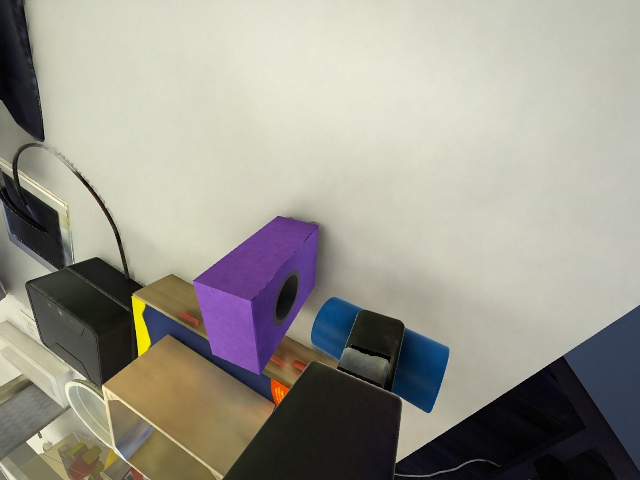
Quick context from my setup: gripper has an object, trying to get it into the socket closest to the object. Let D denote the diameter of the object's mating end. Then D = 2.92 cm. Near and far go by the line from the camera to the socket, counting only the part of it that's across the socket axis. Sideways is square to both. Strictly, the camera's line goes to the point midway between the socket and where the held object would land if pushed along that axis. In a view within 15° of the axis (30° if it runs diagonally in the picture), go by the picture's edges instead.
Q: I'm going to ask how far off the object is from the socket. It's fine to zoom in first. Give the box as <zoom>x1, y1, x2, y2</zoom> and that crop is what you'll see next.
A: <zoom>110, 120, 470, 480</zoom>
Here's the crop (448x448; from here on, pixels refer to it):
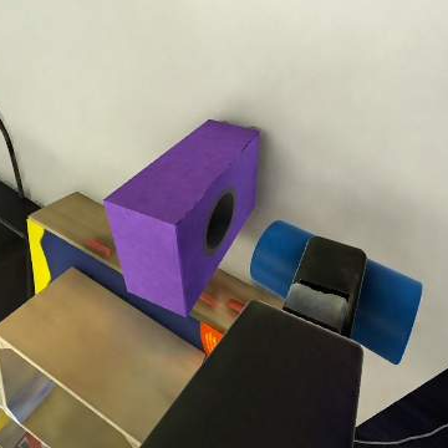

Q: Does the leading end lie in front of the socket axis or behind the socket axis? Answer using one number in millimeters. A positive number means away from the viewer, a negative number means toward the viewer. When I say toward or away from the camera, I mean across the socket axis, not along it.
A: -19.8

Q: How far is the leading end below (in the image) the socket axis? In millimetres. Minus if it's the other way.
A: +5.8

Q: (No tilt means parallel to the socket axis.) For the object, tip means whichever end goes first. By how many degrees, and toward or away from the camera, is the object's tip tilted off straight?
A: 12 degrees, away from the camera.

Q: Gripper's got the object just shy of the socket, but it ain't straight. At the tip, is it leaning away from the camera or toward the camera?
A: Away

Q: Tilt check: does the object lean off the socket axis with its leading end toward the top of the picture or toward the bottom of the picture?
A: Up
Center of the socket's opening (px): (221, 220)
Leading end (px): (267, 249)
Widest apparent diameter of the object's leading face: 67 px
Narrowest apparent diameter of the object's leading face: 24 px
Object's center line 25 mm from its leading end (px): (318, 275)
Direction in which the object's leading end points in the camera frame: [-0.82, -0.27, 0.49]
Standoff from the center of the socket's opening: 32.8 mm
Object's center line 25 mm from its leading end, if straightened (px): (322, 268)
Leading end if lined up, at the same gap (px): (278, 239)
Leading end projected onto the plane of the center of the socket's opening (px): (204, 227)
